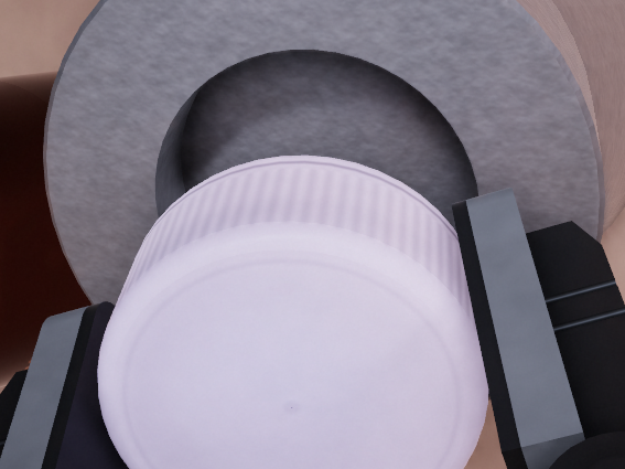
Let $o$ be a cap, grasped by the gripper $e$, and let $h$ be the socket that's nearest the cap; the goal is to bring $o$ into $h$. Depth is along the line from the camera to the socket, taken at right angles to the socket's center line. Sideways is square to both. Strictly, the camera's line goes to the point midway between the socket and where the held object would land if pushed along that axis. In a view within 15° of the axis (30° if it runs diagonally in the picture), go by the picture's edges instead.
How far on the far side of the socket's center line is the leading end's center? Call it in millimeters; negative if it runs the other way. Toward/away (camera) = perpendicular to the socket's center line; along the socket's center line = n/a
+4.9
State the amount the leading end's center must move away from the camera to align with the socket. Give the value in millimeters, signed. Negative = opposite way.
-4.9
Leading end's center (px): [307, 313]
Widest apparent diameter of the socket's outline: 331 px
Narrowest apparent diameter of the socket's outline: 293 px
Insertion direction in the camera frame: [0.14, -0.46, 0.87]
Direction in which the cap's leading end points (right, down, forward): [0.00, -0.48, 0.88]
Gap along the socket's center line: 15.6 mm
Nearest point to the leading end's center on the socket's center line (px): [289, 267]
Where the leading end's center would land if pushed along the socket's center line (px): [329, 253]
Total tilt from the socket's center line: 8°
